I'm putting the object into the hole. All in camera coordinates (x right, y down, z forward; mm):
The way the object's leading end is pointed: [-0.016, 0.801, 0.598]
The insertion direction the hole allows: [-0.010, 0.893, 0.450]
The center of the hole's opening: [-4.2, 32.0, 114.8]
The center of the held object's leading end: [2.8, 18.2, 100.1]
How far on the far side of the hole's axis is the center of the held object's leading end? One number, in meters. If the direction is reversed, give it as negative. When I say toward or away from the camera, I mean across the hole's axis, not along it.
-0.007
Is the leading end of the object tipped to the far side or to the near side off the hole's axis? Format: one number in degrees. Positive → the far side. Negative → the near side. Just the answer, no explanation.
10
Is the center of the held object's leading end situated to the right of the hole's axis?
Yes
